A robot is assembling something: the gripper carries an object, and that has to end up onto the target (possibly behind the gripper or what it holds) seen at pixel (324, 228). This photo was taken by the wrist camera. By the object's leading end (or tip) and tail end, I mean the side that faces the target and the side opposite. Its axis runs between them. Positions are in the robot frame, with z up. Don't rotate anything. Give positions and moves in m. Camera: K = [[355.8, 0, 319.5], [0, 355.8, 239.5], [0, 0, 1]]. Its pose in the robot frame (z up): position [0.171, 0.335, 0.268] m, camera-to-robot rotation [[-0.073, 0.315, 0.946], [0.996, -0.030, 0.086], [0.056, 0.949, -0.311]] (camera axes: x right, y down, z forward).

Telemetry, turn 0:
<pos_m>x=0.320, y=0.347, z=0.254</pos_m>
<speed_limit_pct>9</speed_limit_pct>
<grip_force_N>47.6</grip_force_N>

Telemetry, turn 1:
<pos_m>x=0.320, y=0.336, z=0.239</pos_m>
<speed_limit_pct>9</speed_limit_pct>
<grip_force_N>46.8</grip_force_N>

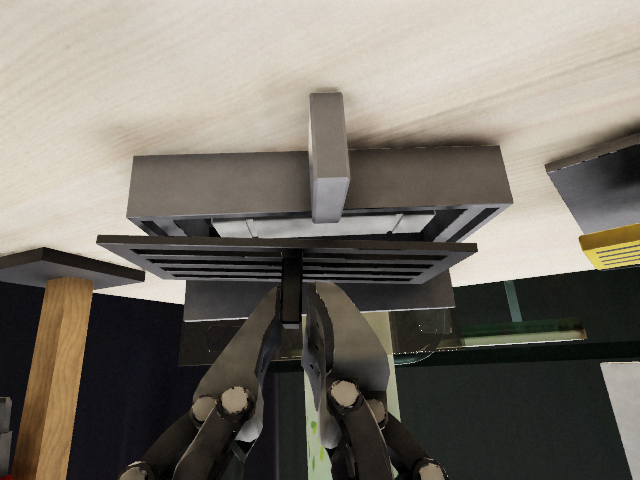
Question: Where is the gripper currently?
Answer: x=0.320, y=0.336, z=0.239
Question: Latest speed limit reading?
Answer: 9%
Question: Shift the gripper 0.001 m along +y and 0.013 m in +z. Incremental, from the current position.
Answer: x=0.000, y=0.001, z=0.013
